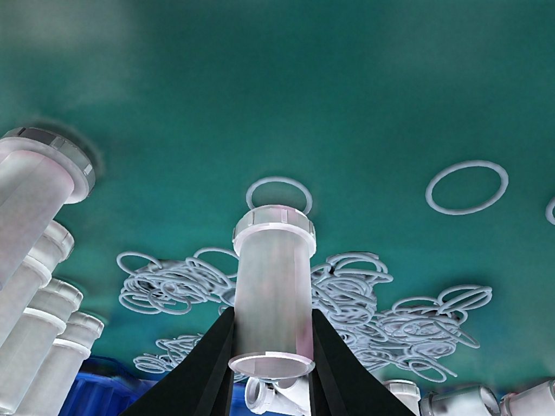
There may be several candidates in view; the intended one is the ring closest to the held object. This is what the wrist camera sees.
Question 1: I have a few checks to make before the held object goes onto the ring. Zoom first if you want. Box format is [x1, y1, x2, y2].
[120, 116, 420, 416]
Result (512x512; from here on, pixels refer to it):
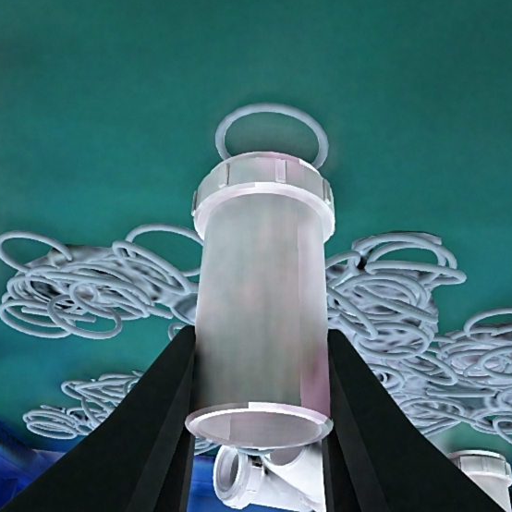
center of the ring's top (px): (270,148)
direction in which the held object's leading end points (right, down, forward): [0.02, -0.76, 0.65]
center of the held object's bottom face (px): (265,188)
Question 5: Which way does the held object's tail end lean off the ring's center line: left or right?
right
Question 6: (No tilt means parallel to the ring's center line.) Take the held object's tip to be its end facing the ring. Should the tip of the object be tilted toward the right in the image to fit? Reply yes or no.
yes
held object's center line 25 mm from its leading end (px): (262,290)
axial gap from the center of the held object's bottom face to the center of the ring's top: 3 mm
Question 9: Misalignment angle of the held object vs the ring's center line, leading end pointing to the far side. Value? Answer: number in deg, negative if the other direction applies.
-1
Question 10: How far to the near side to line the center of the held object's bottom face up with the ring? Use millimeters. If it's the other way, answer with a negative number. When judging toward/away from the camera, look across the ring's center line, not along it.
+10
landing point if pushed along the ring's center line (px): (266,178)
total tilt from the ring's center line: 5 deg
